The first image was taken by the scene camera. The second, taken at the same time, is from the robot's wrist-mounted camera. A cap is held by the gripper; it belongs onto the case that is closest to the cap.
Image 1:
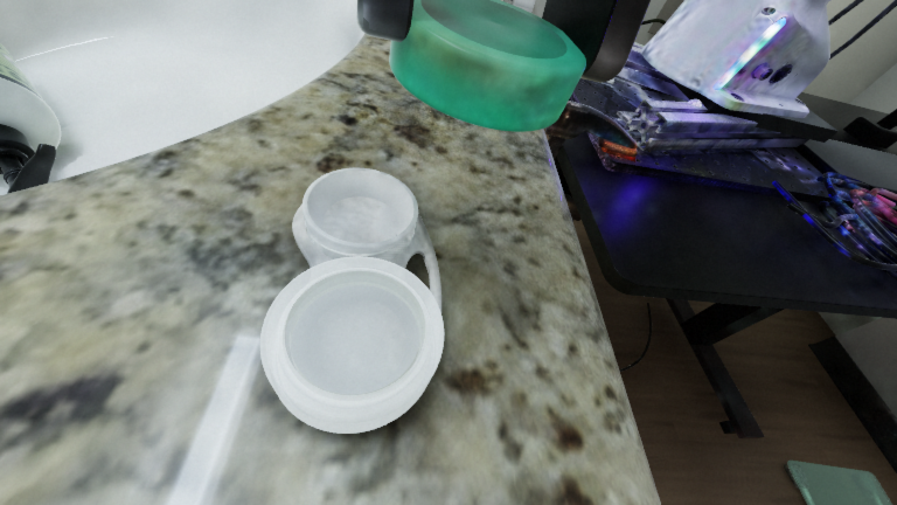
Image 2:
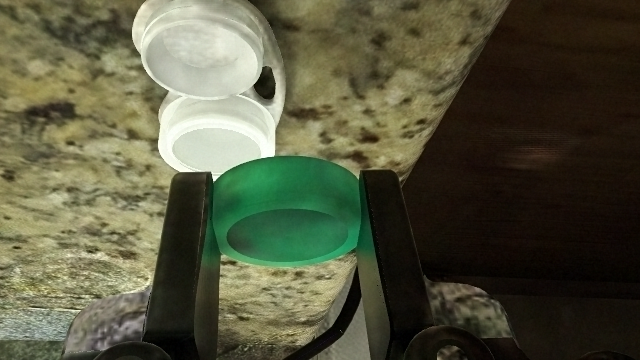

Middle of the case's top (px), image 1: [363, 203]
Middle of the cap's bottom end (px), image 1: [478, 81]
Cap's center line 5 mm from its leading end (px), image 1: [487, 50]
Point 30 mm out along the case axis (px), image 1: [367, 75]
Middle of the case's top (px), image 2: [202, 63]
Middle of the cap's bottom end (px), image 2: [286, 196]
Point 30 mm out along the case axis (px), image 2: [192, 179]
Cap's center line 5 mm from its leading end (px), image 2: [287, 218]
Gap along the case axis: 33 mm
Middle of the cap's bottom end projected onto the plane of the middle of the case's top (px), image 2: [286, 69]
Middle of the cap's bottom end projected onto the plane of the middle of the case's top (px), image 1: [440, 213]
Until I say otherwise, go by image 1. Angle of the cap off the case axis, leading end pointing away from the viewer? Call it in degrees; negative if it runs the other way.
-0.8
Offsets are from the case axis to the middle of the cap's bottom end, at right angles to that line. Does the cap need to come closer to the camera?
Yes.
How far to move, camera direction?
1 mm toward the camera.
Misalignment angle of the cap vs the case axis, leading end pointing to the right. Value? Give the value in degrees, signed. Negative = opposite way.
-1.3
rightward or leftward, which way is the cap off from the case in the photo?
rightward
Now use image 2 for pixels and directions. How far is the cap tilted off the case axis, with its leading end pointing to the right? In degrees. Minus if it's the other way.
-1.3
